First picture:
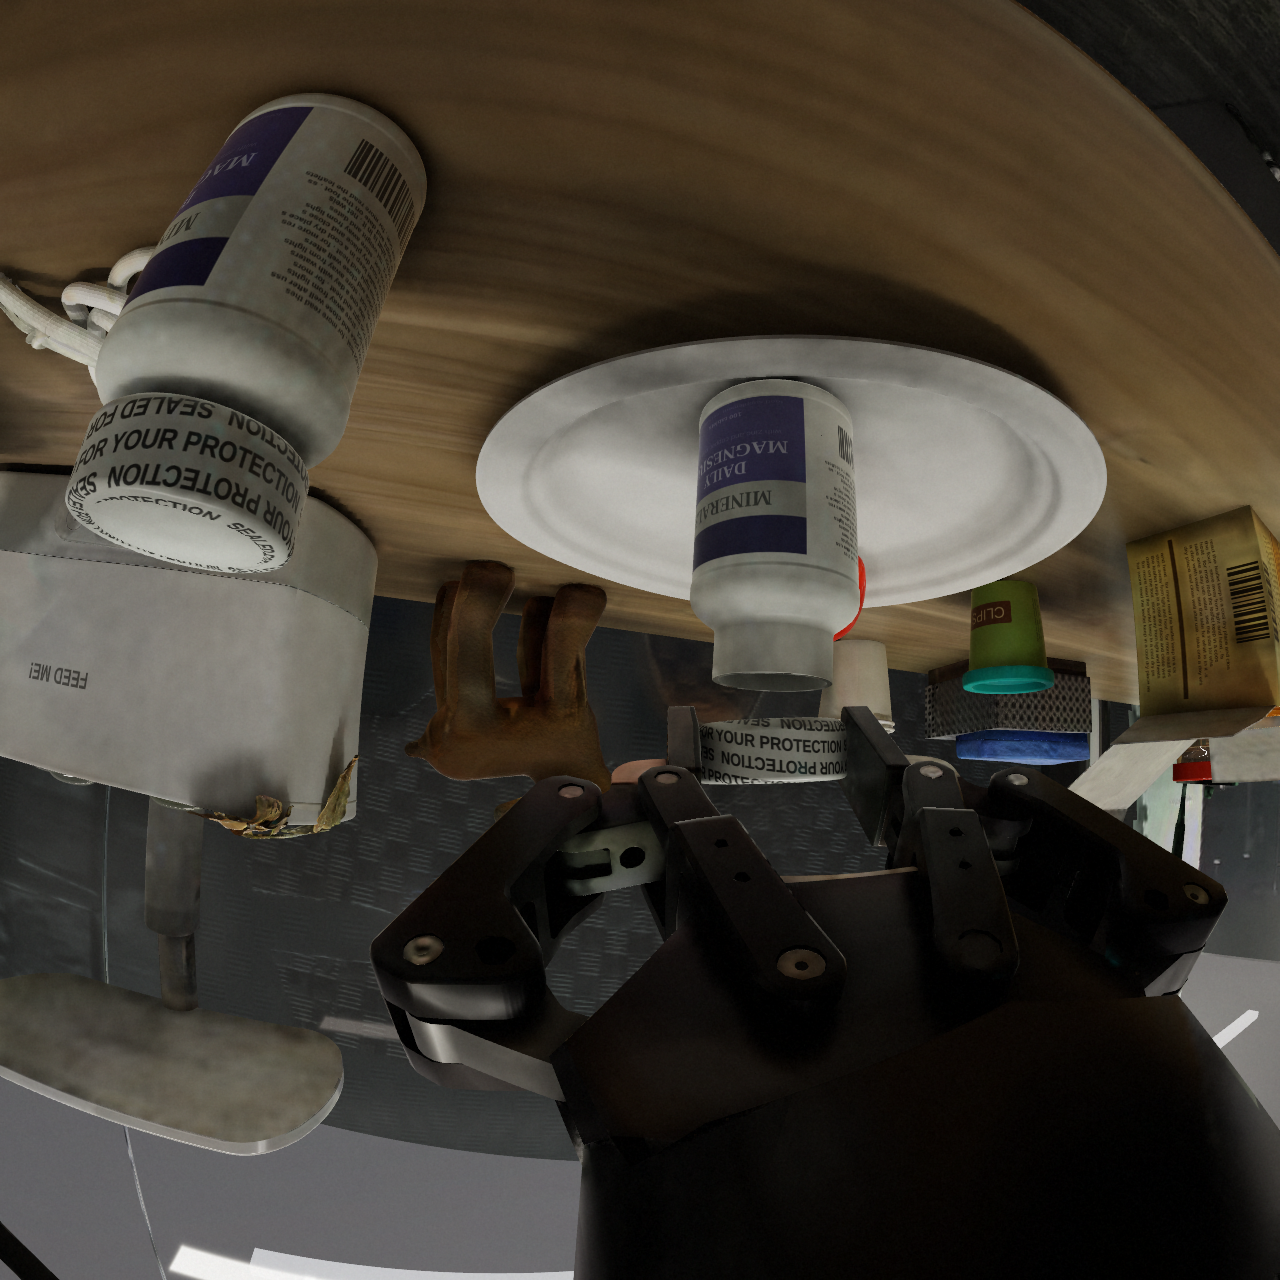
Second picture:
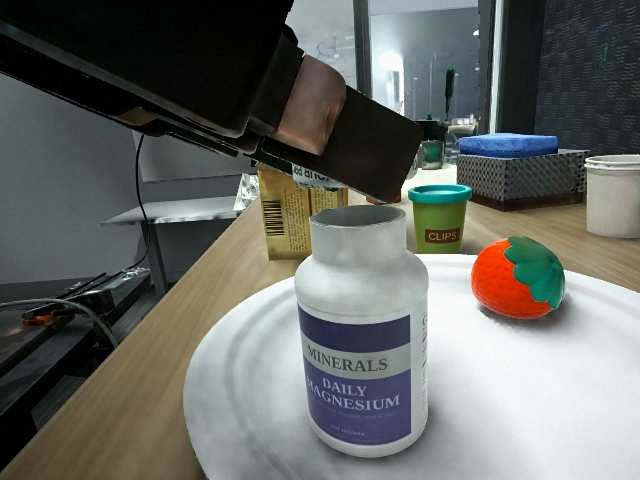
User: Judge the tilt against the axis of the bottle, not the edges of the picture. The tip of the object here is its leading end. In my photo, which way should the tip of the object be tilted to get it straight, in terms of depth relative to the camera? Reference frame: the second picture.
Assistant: Away from the camera

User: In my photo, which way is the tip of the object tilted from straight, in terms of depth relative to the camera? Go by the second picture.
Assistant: Toward the camera

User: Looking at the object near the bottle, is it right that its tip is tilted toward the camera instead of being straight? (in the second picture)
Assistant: Yes
